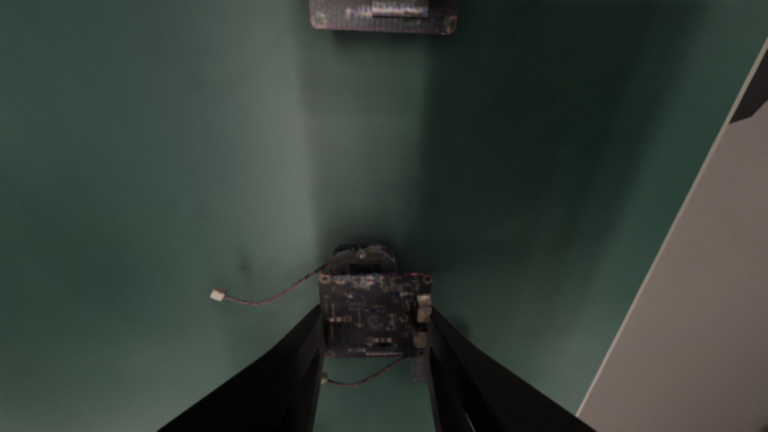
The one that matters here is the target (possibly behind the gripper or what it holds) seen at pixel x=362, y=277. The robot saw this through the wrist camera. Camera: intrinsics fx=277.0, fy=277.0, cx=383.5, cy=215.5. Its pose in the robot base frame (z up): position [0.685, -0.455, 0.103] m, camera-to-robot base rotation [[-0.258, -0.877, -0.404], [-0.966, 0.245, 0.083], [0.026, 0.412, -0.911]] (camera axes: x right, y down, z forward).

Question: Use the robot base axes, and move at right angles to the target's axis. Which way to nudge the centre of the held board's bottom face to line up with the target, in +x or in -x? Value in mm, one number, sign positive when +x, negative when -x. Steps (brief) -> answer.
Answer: Move right ≈ -5.2 mm, along [-0.31, -0.95, 0.00]
Move away from the camera ≈ -8.1 mm, along [-0.95, 0.31, 0.00]
x: -5.2 × -0.31 + -8.1 × -0.95 = 9.3 mm
So: 9.3
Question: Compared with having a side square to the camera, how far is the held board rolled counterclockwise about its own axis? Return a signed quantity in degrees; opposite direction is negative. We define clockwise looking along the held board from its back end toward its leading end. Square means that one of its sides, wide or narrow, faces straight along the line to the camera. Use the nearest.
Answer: -1
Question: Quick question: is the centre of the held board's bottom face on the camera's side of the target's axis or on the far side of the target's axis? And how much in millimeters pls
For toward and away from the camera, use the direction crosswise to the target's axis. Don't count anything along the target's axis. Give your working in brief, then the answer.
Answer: Leading end at (374, 315), target at (362, 277)
Gap along the axis ≈ 11.2 mm
Pushed straight on, it lands at (374, 294)
Its miss has a component of 16.7 px away from the camera
Scale that way ≈ 2.04 px/mm
Offset = 16.7 / 2.04 = 8.2 mm
So: 8.2 mm to the far side
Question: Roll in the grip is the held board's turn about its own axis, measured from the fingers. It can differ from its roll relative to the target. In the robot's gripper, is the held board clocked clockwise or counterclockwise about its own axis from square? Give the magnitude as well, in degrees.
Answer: 1° clockwise
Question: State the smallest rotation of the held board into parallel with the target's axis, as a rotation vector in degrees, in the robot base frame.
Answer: [-1, -1, 0]
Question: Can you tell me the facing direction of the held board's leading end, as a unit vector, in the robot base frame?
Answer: [-0.02, 0.01, -1.00]
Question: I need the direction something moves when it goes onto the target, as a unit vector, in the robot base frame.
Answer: [0.00, 0.00, -1.00]
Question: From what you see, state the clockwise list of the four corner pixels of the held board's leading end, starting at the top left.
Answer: (319, 271), (431, 272), (422, 353), (324, 353)
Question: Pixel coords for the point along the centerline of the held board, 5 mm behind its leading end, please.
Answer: (374, 326)
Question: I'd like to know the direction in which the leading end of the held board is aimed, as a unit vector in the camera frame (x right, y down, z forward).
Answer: [-0.04, -0.39, 0.92]
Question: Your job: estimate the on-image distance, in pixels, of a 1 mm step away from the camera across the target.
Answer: 2.1
